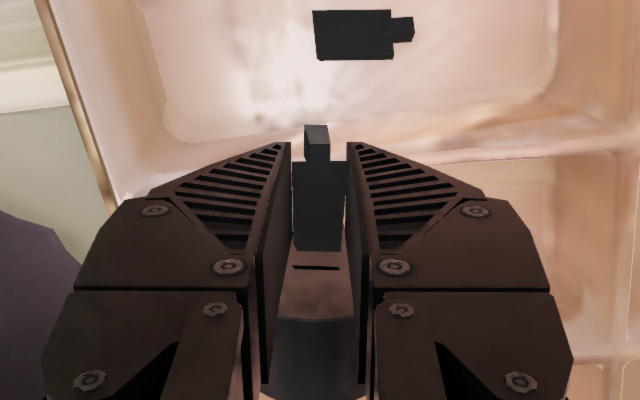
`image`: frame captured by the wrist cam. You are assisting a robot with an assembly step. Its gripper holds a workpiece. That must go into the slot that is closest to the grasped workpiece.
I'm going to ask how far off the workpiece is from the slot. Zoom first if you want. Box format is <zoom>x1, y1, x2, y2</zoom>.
<zoom>160, 70, 420, 330</zoom>
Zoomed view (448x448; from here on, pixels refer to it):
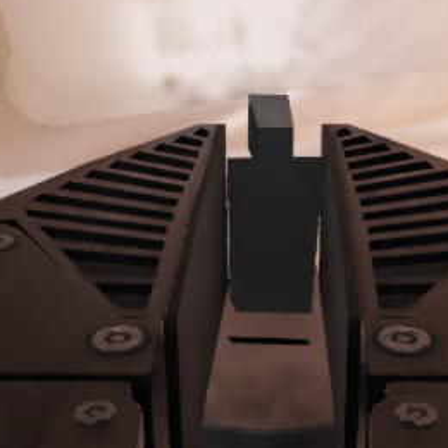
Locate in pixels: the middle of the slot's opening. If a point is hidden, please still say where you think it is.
[269, 341]
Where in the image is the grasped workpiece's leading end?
[271, 314]
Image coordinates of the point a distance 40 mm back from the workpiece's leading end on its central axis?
[273, 107]
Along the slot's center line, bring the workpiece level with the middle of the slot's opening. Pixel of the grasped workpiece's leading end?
[271, 357]
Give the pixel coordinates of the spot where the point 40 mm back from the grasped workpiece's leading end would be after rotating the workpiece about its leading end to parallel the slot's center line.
[270, 83]
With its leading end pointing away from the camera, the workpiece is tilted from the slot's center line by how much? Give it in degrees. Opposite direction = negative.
13
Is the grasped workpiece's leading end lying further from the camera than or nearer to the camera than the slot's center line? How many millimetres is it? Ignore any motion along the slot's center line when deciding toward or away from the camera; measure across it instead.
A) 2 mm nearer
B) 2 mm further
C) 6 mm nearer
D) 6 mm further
C
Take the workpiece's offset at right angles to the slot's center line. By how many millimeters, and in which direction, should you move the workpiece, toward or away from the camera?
6 mm away from the camera
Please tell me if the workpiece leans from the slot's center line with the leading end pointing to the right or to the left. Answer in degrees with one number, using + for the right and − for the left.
-1
